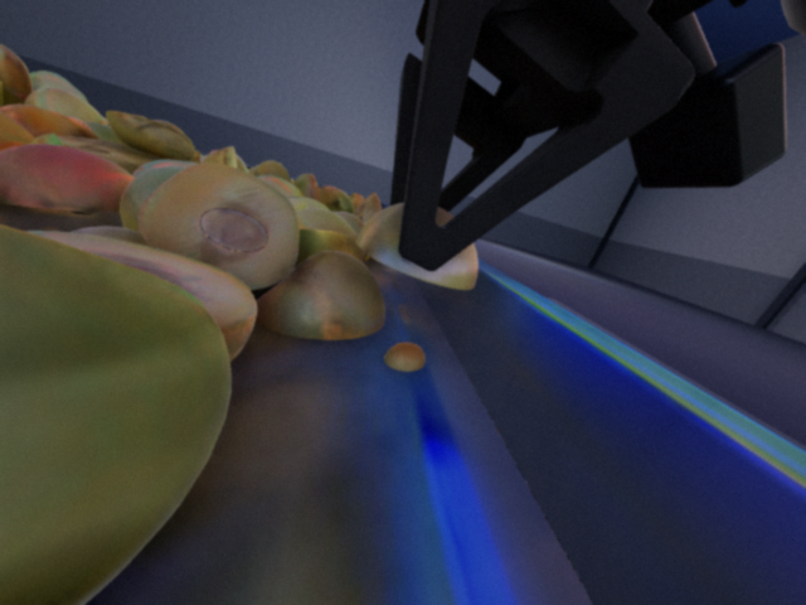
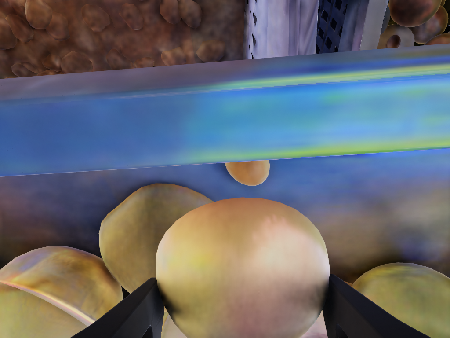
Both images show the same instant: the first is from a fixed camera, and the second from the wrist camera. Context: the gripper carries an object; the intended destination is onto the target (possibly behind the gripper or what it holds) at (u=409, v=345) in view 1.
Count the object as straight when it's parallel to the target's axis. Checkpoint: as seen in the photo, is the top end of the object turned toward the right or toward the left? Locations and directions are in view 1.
right

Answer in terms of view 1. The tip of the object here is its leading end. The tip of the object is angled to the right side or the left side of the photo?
It is angled to the left side.

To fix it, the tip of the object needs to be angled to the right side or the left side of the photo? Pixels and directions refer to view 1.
It needs to be angled to the right side.

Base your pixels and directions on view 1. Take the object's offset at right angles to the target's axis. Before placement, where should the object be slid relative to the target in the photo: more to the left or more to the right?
It should be slid more to the right.

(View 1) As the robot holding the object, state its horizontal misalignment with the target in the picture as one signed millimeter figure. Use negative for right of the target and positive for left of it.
+9 mm

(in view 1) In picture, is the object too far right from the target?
No

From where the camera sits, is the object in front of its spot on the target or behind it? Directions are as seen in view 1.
behind

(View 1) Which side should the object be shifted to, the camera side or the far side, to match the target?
The camera side, 2 mm.
